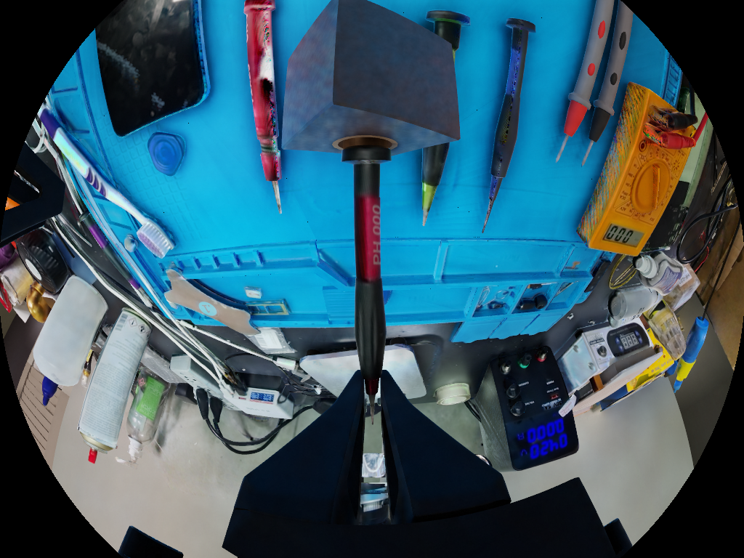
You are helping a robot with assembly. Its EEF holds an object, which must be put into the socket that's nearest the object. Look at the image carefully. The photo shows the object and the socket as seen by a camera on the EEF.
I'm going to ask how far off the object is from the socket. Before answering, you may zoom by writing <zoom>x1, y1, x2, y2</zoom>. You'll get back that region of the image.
<zoom>270, 80, 520, 330</zoom>
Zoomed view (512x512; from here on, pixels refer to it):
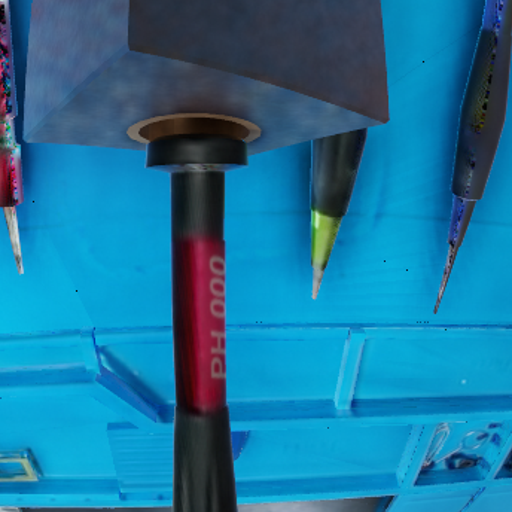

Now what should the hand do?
Tilt the object's tail end 9° nearer to the camera, pivoting on its leading end. Shift the object 3.6 mm further from the camera. Then push it straight in.

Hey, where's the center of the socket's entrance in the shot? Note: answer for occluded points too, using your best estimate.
(193,133)

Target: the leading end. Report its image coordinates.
(196,138)

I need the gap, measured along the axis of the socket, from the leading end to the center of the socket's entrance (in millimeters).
1.8 mm

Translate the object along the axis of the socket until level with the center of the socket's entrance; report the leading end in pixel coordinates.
(196,126)
